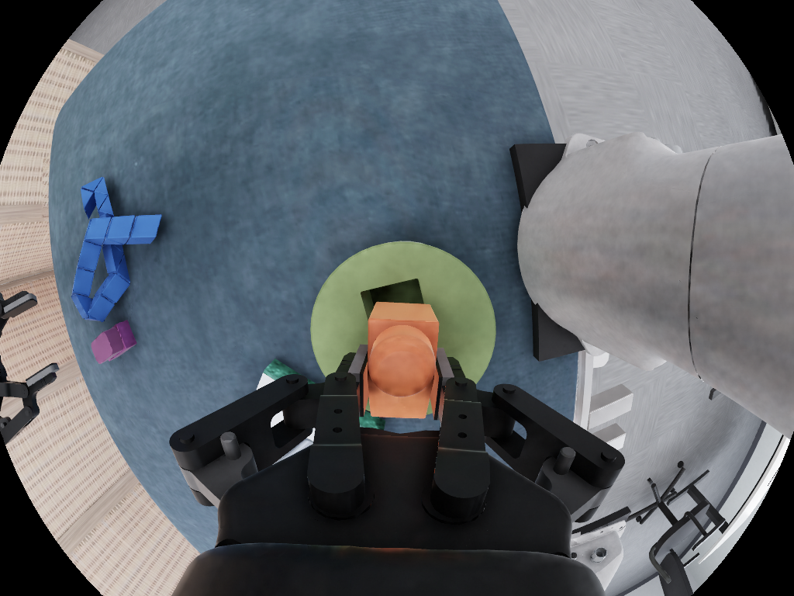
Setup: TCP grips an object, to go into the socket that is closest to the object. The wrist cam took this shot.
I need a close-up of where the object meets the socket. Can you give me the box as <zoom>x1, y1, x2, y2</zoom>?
<zoom>290, 220, 530, 460</zoom>
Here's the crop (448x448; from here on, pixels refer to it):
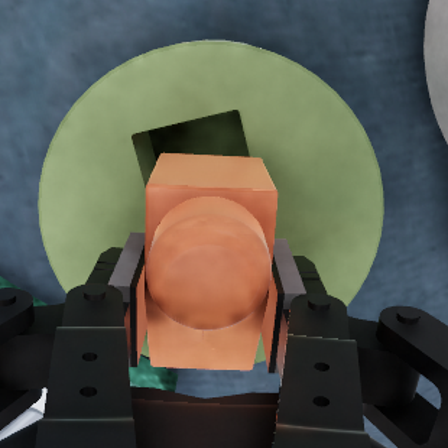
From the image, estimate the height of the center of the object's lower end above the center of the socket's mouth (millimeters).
2.4 mm
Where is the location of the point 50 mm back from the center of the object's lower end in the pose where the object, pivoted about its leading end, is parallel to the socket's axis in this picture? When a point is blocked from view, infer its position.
(201, 337)
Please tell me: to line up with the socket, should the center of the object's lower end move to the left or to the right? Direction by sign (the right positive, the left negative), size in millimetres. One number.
0.2
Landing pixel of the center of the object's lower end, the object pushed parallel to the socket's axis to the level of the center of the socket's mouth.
(207, 250)
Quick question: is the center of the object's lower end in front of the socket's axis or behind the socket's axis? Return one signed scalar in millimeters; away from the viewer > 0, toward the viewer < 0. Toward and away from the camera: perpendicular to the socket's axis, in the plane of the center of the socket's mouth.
9.6
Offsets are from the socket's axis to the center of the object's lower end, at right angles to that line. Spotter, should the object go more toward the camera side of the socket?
Yes
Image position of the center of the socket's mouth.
(209, 222)
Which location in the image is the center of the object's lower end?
(207, 253)
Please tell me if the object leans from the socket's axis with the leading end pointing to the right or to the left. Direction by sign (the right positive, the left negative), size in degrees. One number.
0
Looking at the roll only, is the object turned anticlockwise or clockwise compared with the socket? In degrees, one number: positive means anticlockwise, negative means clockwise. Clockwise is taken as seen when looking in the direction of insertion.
-16
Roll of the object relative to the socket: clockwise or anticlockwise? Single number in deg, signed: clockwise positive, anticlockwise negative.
16
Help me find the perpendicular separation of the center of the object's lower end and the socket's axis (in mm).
9.6 mm
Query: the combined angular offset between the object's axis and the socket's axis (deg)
1 degree
